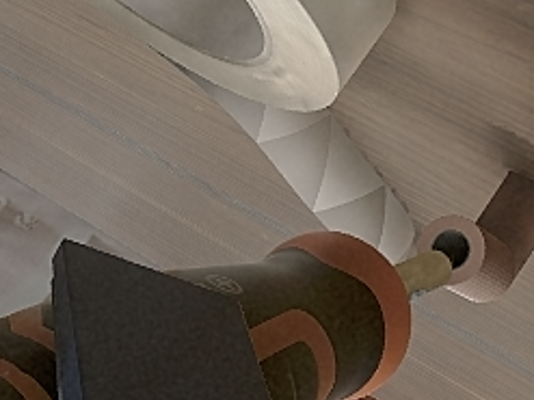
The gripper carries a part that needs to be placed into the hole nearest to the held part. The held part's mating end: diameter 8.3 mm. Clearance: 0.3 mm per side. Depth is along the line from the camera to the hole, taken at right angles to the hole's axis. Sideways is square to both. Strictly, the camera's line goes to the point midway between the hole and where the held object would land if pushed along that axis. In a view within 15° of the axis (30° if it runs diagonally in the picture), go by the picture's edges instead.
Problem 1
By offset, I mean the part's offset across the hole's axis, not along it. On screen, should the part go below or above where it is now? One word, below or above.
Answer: above

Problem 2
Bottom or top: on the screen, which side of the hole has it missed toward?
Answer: bottom

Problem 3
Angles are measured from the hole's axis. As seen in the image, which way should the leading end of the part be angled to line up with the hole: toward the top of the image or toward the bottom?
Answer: bottom

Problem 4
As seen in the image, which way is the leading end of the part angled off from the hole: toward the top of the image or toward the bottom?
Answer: top

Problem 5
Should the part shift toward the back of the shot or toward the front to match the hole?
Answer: Toward the back

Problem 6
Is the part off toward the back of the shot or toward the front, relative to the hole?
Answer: Toward the front
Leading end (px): (434, 268)
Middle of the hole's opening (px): (450, 249)
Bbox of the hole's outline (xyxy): [432, 231, 469, 268]
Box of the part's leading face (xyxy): [417, 250, 452, 287]
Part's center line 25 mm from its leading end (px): (388, 289)
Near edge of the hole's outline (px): (466, 258)
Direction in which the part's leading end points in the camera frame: [0.44, -0.12, 0.89]
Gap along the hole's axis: 21.4 mm
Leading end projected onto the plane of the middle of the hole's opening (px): (459, 281)
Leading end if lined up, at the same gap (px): (424, 234)
